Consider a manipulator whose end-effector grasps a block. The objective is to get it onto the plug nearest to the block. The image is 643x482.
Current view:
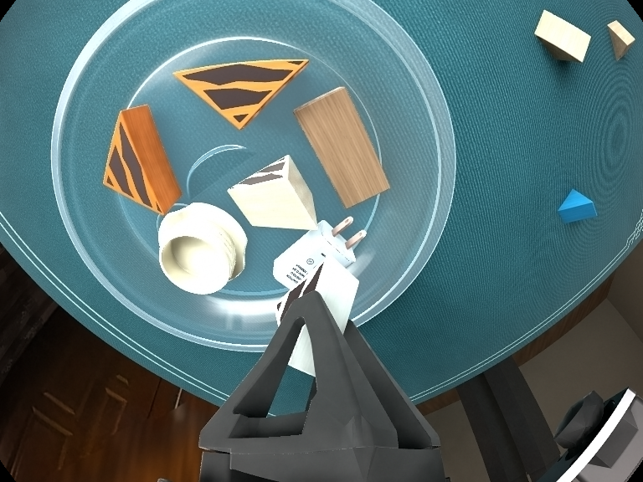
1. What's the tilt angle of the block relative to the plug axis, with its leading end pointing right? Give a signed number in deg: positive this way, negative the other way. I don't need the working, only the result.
-12
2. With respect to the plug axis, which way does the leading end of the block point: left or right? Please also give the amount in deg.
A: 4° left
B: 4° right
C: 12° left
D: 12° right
C
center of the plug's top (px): (314, 270)
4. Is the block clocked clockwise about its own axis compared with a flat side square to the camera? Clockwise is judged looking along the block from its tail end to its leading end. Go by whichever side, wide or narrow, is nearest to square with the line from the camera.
no
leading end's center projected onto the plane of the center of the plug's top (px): (314, 273)
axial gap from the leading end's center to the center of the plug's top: 17 mm
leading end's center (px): (317, 293)
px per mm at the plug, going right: 1.7
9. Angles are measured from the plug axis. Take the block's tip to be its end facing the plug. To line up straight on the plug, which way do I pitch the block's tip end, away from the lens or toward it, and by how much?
Toward the lens, 5°
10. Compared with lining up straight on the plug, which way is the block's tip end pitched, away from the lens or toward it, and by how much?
Away from the lens, 5°
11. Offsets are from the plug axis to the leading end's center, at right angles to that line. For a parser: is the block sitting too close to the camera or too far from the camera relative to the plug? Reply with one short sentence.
It is too far from the camera.
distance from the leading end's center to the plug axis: 2 mm
